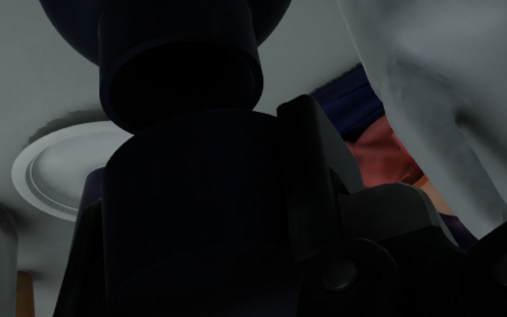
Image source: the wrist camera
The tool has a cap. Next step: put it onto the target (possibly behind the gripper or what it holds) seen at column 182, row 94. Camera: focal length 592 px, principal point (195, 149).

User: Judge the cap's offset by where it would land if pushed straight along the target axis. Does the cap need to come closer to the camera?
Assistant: No.

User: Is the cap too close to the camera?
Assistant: Yes.

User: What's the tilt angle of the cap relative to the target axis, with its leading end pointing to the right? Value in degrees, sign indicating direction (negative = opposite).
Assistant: -2

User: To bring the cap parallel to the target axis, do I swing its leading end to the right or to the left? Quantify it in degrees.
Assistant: 2° right

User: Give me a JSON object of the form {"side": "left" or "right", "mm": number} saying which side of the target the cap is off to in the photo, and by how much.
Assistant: {"side": "right", "mm": 3.1}

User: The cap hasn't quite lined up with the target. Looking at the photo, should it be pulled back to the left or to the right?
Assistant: It should be pulled back to the left.

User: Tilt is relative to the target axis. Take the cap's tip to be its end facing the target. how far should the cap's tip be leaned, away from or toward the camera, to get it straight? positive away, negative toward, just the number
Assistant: -2°

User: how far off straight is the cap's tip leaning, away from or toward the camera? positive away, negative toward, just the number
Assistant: +2°

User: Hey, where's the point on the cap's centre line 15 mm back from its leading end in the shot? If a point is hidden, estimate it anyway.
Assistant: (218, 242)

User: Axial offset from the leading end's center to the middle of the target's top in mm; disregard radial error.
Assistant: 21.9 mm

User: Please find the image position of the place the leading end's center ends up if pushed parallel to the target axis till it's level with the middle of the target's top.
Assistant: (196, 91)
